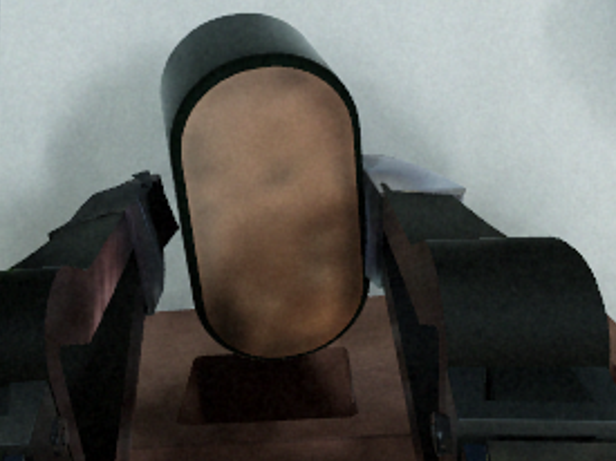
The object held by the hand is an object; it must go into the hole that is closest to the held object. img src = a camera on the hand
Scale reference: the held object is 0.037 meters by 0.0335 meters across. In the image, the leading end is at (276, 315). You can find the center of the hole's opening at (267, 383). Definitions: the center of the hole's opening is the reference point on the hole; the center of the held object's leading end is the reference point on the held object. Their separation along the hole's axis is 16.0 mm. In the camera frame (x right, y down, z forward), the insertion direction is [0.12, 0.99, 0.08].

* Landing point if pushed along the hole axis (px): (283, 381)
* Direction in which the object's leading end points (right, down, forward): [0.14, 0.93, 0.35]
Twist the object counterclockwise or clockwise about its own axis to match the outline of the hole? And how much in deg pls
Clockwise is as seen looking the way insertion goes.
11° clockwise
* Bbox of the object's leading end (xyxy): [232, 270, 327, 369]
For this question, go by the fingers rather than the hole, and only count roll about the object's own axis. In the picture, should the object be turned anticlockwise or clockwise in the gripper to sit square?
clockwise
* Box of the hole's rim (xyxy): [175, 346, 358, 425]
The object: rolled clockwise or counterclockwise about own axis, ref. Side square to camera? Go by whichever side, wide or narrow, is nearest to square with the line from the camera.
Counterclockwise
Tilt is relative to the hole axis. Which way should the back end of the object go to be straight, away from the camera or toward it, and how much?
Away from the camera, 16 degrees.
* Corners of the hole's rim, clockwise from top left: (194, 356), (346, 346), (358, 416), (175, 425)
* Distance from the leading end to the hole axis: 3.7 mm
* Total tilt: 16°
